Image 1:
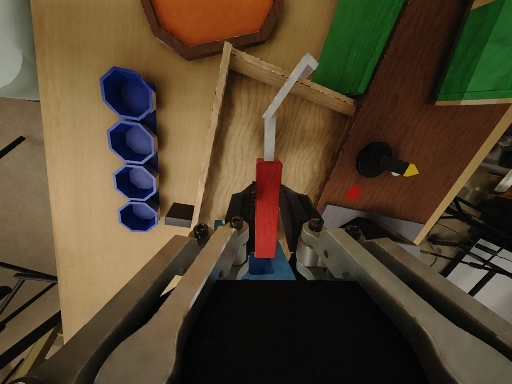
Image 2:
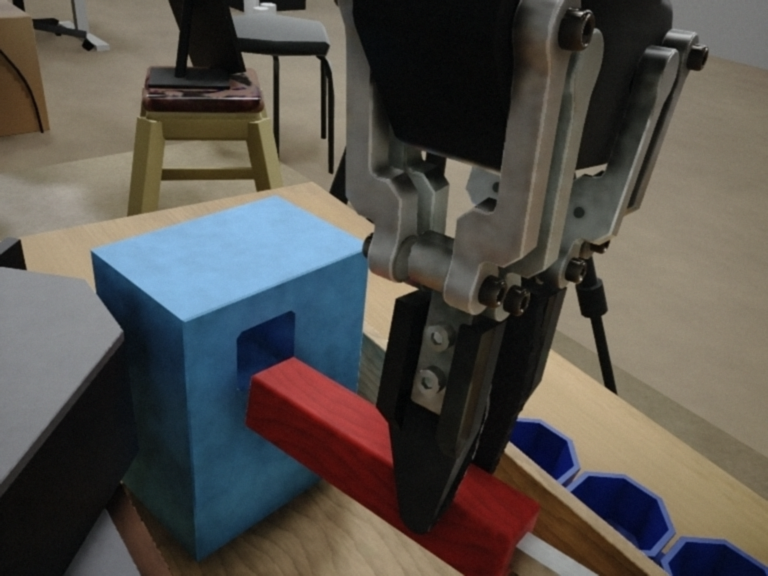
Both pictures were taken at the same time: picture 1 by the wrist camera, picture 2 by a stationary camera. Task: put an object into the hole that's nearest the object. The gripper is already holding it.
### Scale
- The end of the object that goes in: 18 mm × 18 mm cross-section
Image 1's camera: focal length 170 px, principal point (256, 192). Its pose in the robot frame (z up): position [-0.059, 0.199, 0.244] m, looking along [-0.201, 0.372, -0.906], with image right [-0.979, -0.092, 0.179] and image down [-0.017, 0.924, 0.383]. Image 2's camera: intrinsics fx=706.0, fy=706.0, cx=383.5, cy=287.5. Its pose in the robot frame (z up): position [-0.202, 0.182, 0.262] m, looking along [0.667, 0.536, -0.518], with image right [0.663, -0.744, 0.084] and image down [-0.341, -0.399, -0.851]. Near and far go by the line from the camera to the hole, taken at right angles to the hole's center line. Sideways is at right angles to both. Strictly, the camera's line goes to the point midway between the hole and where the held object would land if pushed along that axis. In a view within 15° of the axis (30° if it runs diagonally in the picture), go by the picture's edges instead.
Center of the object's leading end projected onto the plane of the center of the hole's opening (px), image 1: (263, 257)
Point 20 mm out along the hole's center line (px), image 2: (312, 384)
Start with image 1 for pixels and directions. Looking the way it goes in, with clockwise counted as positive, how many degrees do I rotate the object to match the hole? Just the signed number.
-8
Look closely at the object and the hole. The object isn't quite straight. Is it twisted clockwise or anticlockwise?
clockwise
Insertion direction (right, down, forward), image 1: [-0.12, 0.92, 0.37]
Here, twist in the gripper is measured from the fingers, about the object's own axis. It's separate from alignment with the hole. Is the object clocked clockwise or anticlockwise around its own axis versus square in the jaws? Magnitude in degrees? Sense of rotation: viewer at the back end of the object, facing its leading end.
2° anticlockwise
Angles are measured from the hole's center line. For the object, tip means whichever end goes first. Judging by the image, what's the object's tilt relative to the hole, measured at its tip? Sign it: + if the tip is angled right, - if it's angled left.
6°
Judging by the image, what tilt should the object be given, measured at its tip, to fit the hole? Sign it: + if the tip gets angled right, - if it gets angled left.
-6°
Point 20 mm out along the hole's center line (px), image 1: (263, 245)
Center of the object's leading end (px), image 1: (264, 251)
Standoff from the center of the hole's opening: 7 mm
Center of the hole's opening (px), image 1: (260, 264)
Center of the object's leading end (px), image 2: (267, 389)
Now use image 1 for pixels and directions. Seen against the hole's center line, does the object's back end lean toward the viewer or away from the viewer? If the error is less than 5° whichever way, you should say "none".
none
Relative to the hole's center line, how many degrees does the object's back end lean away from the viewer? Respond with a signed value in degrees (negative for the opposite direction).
-1
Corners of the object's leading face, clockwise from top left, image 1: (254, 245), (273, 245), (276, 259), (254, 259)
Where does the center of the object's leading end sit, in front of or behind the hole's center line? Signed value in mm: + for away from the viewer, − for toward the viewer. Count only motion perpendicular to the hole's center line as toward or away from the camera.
+9
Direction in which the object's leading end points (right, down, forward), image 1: [-0.01, 0.93, 0.37]
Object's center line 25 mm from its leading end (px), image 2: (333, 431)
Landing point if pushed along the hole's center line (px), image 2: (253, 378)
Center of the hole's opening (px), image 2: (266, 351)
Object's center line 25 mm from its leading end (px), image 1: (265, 228)
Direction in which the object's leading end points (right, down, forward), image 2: [-0.79, -0.39, 0.47]
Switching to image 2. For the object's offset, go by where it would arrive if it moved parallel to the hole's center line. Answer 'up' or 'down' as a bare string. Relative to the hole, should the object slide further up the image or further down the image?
up
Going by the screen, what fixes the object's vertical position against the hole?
Bring it higher
